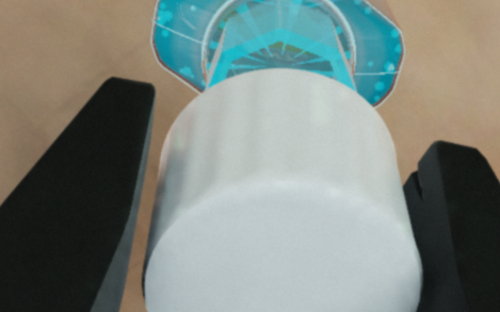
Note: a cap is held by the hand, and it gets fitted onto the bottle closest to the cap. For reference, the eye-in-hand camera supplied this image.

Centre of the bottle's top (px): (280, 105)
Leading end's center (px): (277, 174)
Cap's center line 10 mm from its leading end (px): (280, 235)
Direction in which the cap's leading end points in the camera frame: [0.01, -0.54, 0.84]
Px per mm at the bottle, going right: 8.8
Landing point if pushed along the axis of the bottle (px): (276, 118)

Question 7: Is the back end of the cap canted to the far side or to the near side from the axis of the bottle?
Far side

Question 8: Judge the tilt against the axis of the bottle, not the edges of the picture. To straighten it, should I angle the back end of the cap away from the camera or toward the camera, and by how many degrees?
Toward the camera, 5 degrees

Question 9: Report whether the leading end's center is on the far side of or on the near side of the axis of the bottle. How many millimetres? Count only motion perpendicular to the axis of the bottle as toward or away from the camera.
1.6 mm to the far side
